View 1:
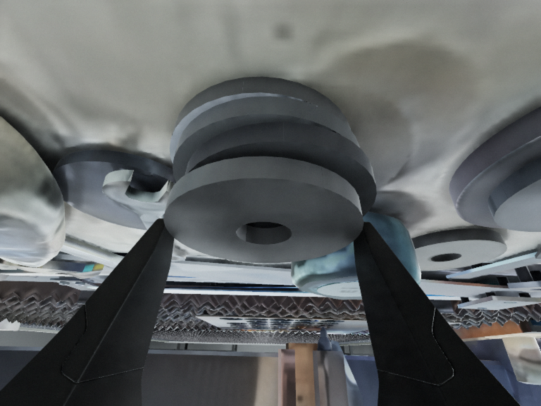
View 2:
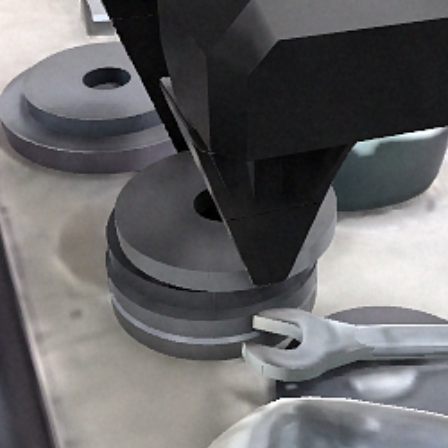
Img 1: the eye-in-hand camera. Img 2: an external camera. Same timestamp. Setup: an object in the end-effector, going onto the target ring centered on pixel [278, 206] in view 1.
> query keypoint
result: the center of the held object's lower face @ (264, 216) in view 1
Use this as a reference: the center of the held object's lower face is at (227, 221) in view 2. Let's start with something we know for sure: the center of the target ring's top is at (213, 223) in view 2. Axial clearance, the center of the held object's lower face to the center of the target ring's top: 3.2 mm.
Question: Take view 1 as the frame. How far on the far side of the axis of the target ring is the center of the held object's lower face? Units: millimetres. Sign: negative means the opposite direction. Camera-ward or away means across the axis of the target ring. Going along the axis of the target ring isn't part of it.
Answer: +3.2
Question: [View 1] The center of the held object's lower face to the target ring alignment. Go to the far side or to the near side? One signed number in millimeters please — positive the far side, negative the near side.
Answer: -3.2
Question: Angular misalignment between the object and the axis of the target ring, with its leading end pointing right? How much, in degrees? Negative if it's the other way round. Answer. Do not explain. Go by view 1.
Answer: -1
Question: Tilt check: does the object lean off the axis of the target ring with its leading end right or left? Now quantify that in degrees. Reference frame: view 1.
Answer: 1° left
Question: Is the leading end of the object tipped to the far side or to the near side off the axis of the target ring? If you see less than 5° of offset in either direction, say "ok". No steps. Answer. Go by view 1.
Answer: ok
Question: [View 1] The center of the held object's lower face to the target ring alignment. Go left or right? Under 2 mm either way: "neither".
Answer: Right
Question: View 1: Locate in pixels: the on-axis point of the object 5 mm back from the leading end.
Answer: (264, 228)
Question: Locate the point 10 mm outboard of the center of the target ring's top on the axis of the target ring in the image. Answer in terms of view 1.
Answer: (277, 229)
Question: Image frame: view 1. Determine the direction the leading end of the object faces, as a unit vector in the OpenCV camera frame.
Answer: [0.01, -0.86, 0.51]
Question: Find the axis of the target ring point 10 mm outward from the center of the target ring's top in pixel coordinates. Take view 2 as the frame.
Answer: (211, 198)
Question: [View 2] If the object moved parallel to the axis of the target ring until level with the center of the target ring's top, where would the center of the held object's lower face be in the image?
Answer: (227, 229)
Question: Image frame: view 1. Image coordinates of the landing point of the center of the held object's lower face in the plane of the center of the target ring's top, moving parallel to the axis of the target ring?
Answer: (264, 209)
